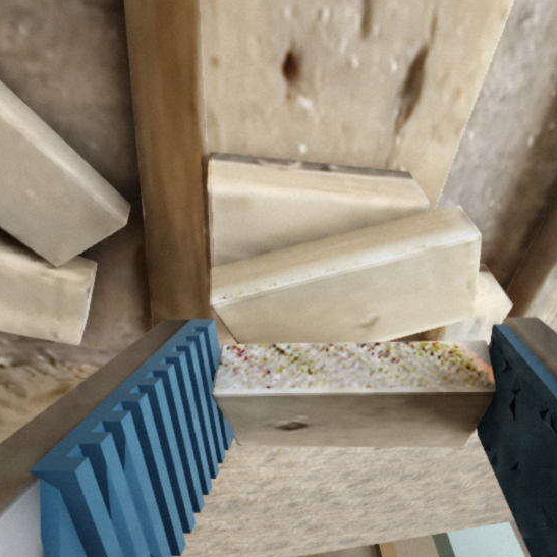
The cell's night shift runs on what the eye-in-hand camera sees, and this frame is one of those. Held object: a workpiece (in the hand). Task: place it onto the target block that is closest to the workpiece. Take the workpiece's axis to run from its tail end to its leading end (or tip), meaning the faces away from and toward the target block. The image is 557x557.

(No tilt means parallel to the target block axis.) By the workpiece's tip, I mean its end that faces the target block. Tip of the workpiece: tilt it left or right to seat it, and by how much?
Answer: Left by 14°
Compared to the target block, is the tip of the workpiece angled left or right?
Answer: Right.
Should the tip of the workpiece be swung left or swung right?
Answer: It should be swung left.
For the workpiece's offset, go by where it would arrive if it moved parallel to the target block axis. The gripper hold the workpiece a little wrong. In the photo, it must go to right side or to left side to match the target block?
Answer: Right side
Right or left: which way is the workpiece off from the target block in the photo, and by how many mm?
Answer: Left, 4.6 mm
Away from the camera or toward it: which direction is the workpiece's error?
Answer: Away from the camera.
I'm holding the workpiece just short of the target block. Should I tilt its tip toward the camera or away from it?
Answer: Away from the camera.
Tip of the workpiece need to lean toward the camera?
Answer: No
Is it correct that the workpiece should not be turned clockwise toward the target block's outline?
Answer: Yes
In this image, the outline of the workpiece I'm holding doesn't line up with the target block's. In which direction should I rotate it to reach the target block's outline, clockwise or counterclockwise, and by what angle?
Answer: Counterclockwise, 7°.
